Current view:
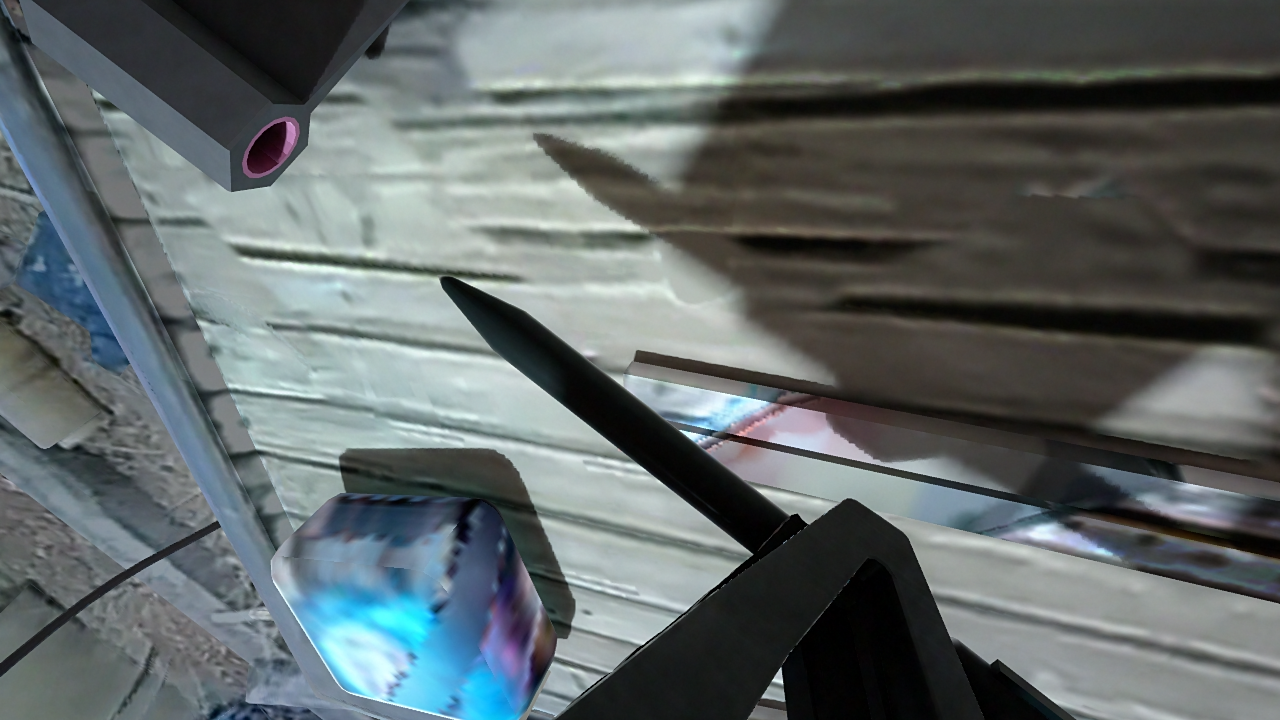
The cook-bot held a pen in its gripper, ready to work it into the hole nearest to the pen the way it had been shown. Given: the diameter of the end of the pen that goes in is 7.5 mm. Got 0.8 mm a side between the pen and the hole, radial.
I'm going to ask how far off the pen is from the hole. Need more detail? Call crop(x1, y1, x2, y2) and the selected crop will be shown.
crop(170, 10, 600, 440)
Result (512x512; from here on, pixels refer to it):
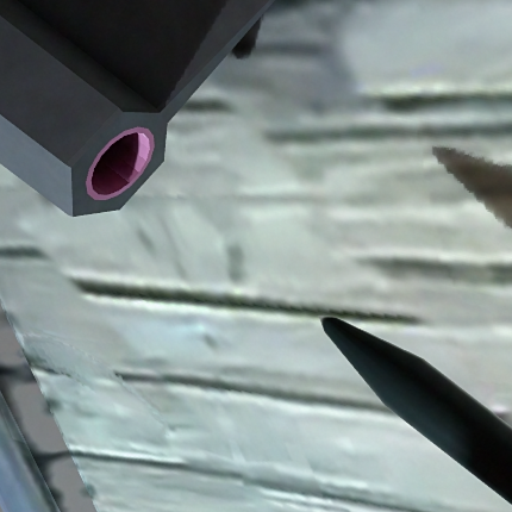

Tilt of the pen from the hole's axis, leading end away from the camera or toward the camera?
away

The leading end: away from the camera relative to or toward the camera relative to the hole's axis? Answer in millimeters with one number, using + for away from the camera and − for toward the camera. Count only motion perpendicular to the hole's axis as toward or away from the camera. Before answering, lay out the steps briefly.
Leading end at (318, 315), hole at (121, 164)
Gap along the axis ≈ 29.6 mm
Pushed straight in, it lands at (122, 164)
Its miss has a component of 1.7 px away from the camera
Scale that way ≈ 4.26 px/mm
Offset = 1.7 / 4.26 = 0.4 mm
Answer: 0.4
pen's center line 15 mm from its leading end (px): (411, 387)
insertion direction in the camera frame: [-0.79, -0.61, -0.09]
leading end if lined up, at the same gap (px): (317, 315)
